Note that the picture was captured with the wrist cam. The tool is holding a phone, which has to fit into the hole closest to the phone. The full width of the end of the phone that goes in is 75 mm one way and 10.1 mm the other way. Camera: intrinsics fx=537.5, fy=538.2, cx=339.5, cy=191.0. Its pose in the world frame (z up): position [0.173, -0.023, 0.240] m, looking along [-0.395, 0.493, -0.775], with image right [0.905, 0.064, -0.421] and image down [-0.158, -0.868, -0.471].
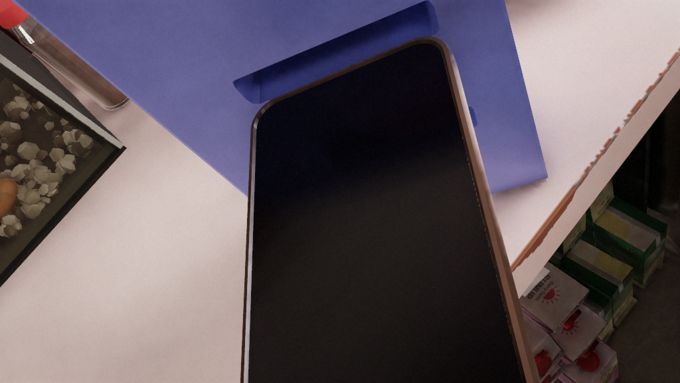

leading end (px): x=345, y=76
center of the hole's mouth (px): x=333, y=57
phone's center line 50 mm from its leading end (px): x=357, y=194
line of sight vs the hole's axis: 43 degrees
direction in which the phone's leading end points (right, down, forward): [-0.06, -0.83, 0.56]
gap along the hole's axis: 15 mm
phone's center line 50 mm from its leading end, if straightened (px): x=358, y=195
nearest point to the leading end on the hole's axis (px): x=335, y=86
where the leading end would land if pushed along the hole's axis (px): x=342, y=48
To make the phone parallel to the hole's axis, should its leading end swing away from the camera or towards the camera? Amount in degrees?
towards, 1 degree
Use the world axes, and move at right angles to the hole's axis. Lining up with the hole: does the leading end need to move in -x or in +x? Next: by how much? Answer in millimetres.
-x, 5 mm
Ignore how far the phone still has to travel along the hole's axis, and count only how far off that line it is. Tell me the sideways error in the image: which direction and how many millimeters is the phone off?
Right, 4 mm
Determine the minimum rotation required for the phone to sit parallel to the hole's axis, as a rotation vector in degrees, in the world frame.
[1, 0, 0]
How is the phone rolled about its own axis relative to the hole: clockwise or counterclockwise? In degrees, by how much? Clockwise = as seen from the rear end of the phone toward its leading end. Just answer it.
counterclockwise, 2 degrees
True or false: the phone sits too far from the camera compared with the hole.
False
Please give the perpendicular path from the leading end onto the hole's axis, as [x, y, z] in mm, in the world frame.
[-5.0, -0.8, -2.4]
